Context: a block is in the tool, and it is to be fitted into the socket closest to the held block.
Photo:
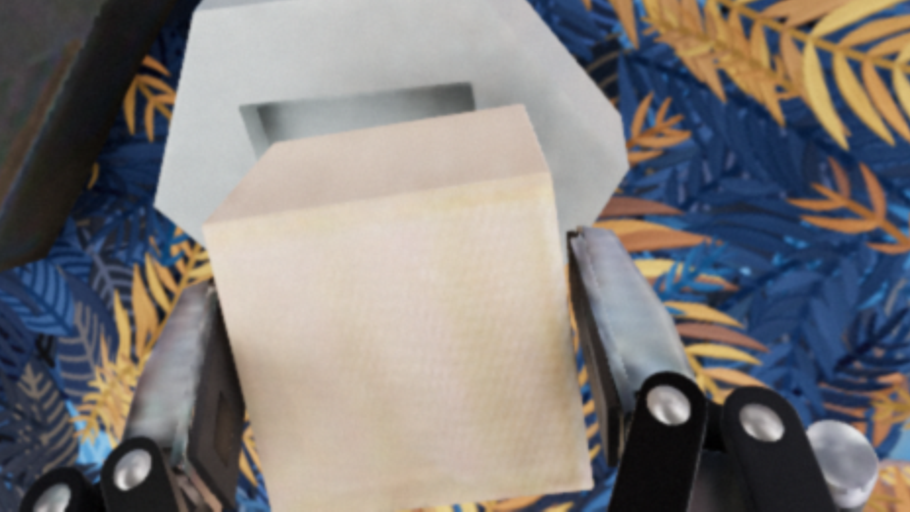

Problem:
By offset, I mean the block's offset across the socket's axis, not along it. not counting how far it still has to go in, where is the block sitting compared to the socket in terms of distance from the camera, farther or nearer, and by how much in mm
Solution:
nearer, 7 mm

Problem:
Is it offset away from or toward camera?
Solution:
Toward

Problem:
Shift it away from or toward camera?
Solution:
Away

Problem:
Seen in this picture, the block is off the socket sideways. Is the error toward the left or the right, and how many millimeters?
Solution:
Toward the right, 13 mm

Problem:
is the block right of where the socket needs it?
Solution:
yes

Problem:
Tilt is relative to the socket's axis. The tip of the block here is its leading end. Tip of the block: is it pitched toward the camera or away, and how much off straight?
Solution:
Away, 22°

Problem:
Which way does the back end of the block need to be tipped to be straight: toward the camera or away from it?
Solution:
The back end needs to be tipped away from the camera.

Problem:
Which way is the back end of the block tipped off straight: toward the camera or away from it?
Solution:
The back end is tipped toward the camera.
